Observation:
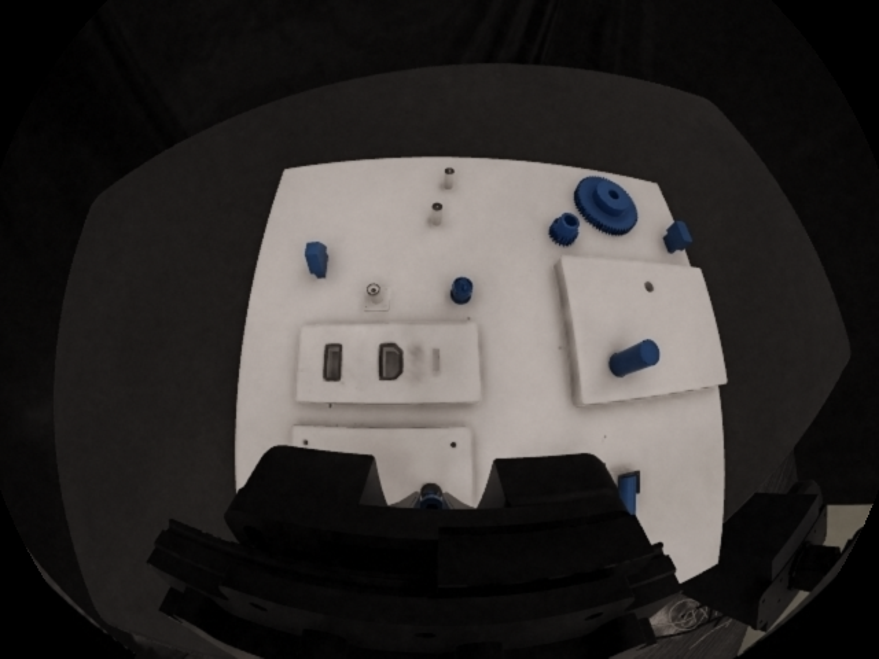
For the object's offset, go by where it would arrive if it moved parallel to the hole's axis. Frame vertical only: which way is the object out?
Toward the bottom
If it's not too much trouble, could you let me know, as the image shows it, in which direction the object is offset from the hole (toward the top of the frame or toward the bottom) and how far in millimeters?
Toward the bottom of the frame, 1.7 mm
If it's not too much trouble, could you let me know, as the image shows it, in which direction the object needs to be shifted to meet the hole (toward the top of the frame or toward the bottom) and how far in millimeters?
Toward the top of the frame, 1.7 mm
